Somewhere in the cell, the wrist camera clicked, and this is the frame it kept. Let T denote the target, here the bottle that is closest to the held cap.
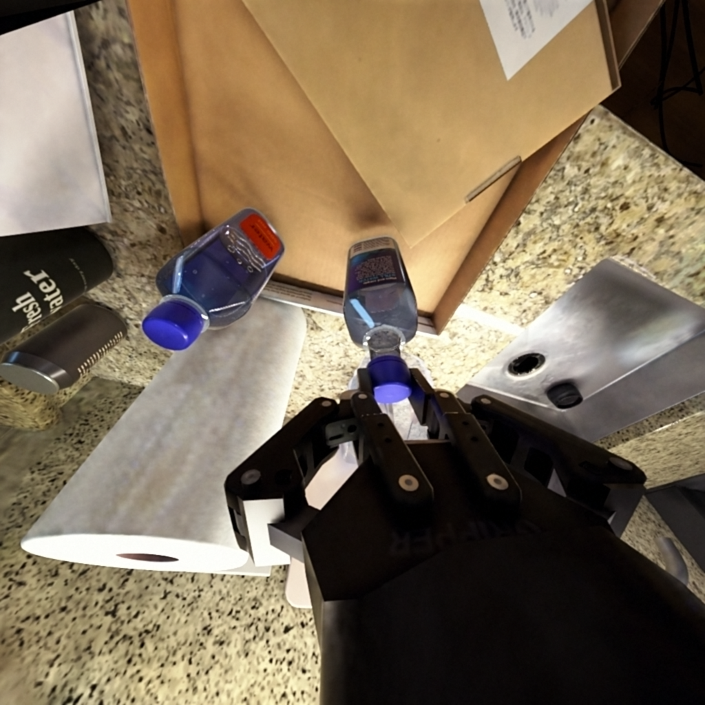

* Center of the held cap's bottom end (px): (386, 367)
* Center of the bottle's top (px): (385, 360)
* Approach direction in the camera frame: [0.02, -0.68, 0.73]
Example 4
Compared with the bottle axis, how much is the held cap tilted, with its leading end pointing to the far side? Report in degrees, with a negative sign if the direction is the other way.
-8.8
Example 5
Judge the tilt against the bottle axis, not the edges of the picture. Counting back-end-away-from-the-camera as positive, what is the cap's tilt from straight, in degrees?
8.8 degrees
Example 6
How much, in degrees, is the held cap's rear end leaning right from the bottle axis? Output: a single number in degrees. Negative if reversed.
0.4
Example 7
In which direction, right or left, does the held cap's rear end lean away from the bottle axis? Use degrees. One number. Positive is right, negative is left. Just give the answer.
0.4
